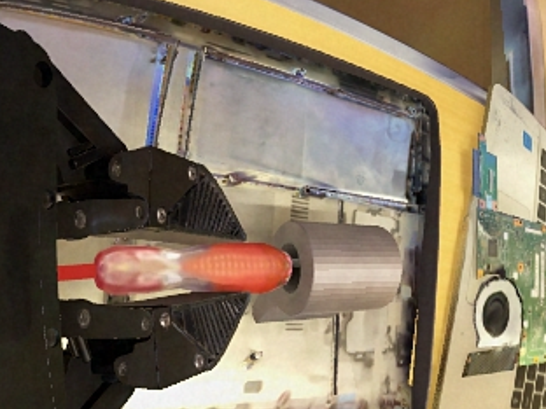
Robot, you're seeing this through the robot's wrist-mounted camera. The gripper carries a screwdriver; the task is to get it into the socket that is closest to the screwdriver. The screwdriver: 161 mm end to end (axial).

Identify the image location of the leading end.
(286, 266)
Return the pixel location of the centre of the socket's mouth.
(288, 268)
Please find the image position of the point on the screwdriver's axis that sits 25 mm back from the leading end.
(238, 267)
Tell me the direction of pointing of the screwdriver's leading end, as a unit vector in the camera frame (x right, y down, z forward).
[0.77, -0.03, 0.64]
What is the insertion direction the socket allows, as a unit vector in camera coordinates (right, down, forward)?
[0.77, -0.02, 0.64]
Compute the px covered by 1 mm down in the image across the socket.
2.0
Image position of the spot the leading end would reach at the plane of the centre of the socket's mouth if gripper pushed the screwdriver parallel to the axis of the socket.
(296, 266)
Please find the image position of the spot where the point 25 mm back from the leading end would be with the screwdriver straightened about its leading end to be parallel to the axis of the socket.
(238, 267)
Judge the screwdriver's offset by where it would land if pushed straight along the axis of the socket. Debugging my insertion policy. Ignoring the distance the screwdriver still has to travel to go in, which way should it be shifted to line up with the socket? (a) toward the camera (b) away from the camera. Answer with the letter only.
b
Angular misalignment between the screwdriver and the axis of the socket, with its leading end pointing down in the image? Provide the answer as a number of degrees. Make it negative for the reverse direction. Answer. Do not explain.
-1
